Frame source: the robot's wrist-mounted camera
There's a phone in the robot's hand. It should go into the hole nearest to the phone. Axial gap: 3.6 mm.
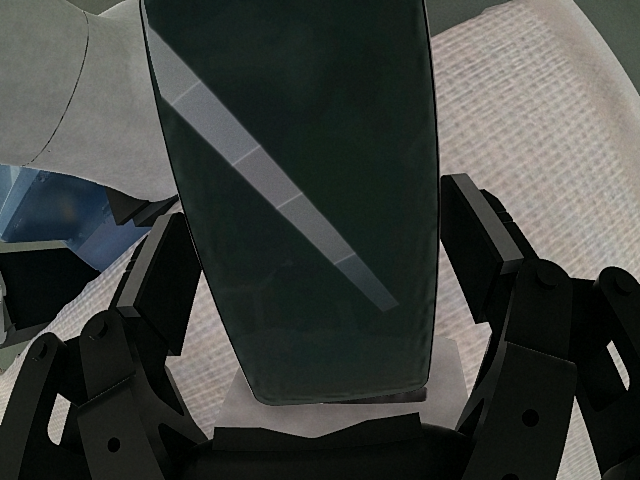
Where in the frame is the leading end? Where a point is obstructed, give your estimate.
[341, 396]

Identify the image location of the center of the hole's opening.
[341, 396]

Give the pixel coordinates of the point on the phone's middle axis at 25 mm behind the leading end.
[335, 359]

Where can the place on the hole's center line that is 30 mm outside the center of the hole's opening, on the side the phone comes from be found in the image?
[333, 351]

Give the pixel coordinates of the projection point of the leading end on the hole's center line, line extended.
[340, 391]

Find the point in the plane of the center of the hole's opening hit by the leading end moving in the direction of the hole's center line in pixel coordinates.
[342, 400]

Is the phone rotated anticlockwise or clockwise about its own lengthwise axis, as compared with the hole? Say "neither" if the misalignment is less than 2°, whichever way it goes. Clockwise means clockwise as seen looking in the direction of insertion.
anticlockwise

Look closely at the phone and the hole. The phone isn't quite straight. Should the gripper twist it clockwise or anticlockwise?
clockwise

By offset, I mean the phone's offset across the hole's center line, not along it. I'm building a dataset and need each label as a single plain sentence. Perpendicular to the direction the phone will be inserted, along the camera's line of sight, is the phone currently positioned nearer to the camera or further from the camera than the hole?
It is positioned nearer to the camera.

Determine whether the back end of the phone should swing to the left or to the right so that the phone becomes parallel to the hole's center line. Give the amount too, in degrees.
1° left

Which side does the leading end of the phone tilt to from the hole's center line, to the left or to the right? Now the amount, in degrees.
1° left

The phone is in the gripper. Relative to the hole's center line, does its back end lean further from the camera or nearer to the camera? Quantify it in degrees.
0°

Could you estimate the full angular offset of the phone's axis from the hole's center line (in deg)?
1
